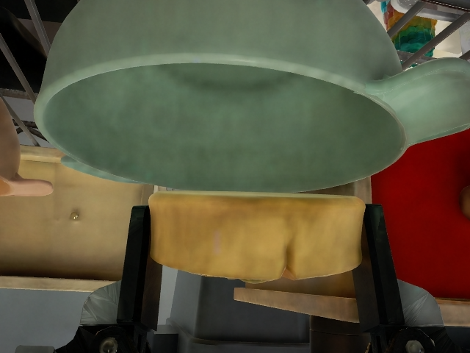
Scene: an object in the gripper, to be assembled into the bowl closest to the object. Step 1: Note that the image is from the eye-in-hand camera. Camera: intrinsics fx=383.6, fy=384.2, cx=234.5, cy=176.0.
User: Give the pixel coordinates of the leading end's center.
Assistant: x=255, y=193
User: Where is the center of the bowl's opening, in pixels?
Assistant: x=222, y=153
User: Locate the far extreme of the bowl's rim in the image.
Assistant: x=225, y=191
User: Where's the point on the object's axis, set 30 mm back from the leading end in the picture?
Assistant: x=253, y=278
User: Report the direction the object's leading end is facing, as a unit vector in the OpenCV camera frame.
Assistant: [0.03, -1.00, 0.02]
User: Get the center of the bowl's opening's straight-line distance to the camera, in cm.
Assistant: 13.4 cm
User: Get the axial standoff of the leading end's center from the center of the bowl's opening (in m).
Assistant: 0.012 m
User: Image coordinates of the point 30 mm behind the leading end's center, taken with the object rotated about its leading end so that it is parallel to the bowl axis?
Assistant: x=252, y=281
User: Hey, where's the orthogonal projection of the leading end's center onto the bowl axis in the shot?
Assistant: x=220, y=188
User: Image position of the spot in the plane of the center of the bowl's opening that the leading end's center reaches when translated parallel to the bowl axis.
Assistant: x=256, y=160
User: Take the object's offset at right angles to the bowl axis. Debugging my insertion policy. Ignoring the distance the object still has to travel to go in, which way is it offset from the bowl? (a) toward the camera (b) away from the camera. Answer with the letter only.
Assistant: b
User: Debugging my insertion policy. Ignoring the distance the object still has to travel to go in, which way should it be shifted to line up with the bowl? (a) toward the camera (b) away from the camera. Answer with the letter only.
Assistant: a
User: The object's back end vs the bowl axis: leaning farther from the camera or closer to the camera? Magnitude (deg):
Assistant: farther, 14°
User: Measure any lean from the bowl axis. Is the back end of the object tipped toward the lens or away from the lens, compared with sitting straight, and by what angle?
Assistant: Away from the lens, 14°
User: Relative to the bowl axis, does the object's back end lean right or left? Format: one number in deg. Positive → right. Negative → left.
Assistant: 1
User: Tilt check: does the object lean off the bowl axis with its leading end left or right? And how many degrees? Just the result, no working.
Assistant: left, 1°
